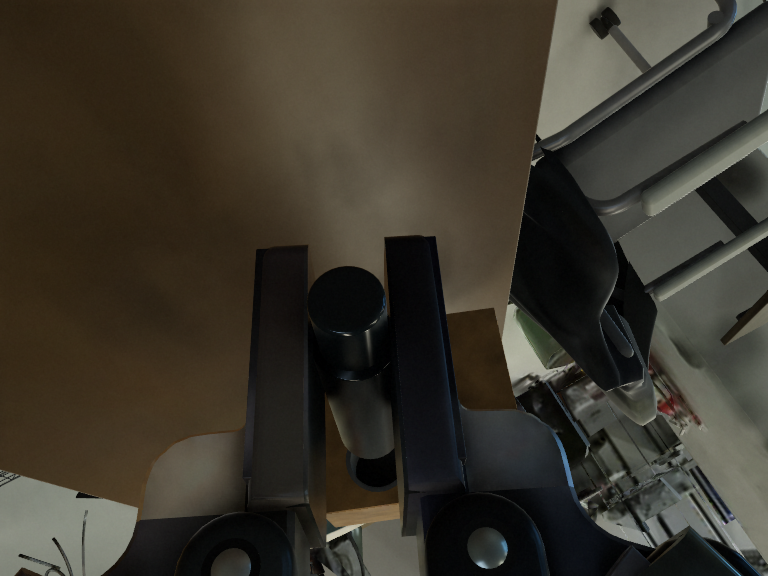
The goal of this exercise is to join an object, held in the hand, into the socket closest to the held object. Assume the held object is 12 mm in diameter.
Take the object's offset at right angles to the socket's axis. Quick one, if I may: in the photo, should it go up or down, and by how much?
Up, 1.9 mm
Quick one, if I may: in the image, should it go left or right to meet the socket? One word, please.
left
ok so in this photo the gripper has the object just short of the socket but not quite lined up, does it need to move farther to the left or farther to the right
farther to the left
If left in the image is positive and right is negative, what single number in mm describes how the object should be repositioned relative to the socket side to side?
+1.1 mm
